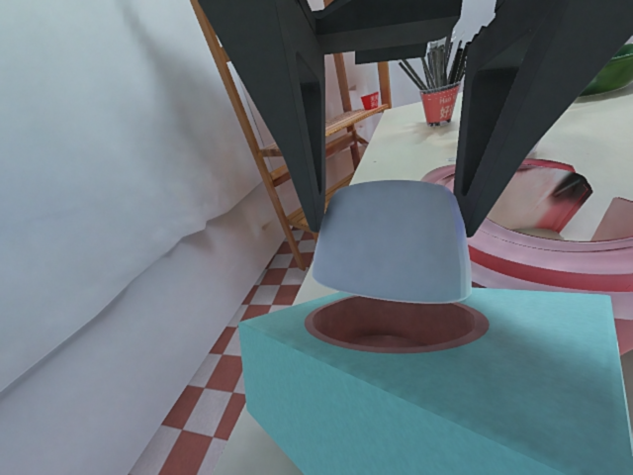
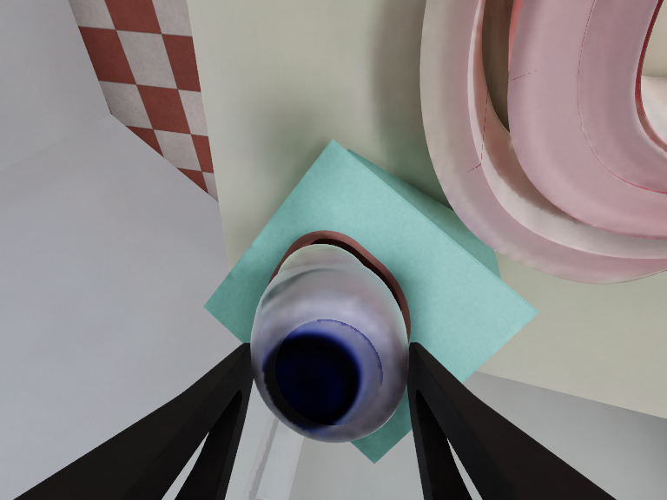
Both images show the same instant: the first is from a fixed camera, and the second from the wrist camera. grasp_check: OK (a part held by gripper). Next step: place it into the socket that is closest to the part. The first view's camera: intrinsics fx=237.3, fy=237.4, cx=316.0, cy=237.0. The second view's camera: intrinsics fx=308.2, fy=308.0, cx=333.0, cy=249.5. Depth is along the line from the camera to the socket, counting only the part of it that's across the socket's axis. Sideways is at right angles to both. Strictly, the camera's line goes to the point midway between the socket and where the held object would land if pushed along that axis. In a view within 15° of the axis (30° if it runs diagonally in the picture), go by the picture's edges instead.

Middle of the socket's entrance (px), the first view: [385, 311]
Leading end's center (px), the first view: [382, 282]
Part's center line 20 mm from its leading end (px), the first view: [385, 237]
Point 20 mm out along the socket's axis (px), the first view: [379, 266]
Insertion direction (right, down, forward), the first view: [0.11, 0.99, -0.04]
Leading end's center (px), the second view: [331, 322]
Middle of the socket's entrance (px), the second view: [335, 312]
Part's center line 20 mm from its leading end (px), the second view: [330, 340]
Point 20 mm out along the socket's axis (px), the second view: [327, 327]
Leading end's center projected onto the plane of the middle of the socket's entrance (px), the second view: [336, 313]
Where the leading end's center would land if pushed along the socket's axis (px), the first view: [386, 312]
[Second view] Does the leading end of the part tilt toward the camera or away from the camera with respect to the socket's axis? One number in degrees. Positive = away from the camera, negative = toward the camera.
5
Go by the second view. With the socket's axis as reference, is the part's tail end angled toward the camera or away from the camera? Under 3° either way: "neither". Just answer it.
Toward
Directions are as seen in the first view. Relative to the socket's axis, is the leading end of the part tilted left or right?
Left
